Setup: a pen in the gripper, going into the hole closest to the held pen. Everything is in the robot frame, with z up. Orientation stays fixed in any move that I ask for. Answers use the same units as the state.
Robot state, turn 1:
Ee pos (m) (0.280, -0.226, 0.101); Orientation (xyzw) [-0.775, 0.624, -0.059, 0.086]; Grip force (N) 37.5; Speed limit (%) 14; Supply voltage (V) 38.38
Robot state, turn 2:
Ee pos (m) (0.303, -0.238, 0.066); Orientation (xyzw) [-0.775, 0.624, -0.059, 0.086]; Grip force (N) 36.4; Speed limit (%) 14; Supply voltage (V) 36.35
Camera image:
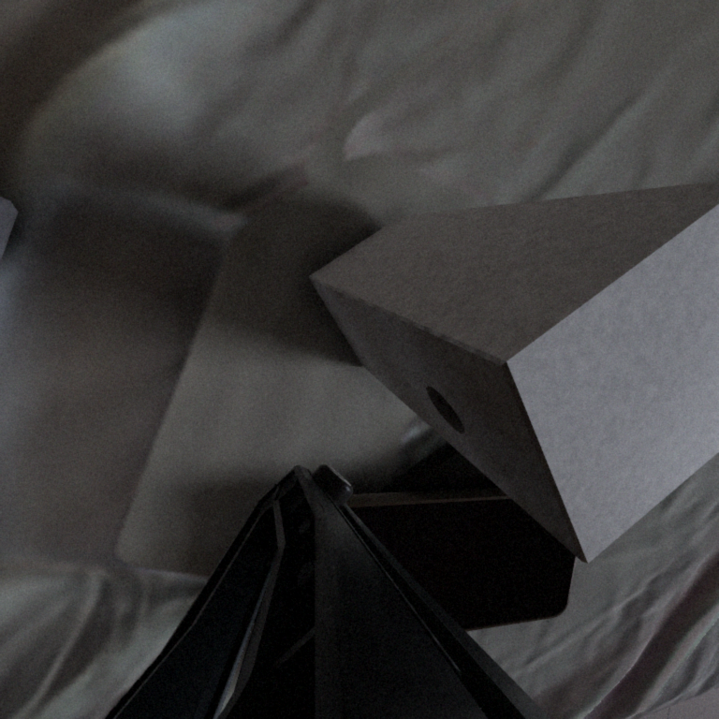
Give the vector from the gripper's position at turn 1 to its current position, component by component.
(0.023, -0.012, -0.035)

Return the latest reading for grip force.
36.4 N

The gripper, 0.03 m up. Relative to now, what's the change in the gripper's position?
(0.000, 0.000, 0.030)
